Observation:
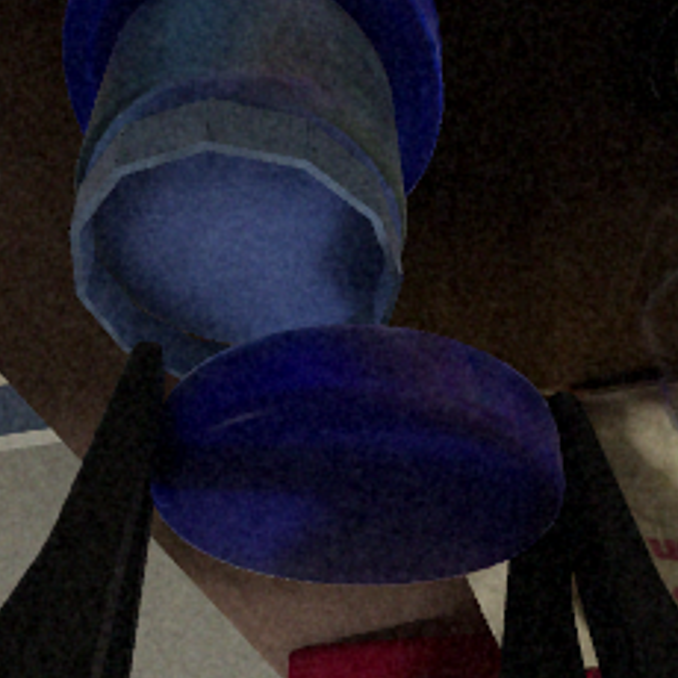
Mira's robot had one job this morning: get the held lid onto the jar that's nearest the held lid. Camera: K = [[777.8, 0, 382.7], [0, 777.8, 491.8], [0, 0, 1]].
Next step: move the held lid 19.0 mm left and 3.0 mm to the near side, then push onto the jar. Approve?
Not yet. Tilt the held lid's tail end 4° to the near side, pivoting on its leading end. Then make that move, and push it straight on.
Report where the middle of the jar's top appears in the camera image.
x=240, y=289
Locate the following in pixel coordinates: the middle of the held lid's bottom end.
x=356, y=441
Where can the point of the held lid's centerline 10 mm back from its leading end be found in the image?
x=356, y=499
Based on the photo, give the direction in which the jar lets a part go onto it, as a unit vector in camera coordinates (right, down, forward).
[-0.04, -0.85, 0.52]
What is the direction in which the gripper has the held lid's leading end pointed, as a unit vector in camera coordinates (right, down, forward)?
[-0.02, -0.88, 0.47]
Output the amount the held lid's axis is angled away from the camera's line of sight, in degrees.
58
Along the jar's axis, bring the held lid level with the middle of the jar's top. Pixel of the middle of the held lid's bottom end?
x=352, y=308
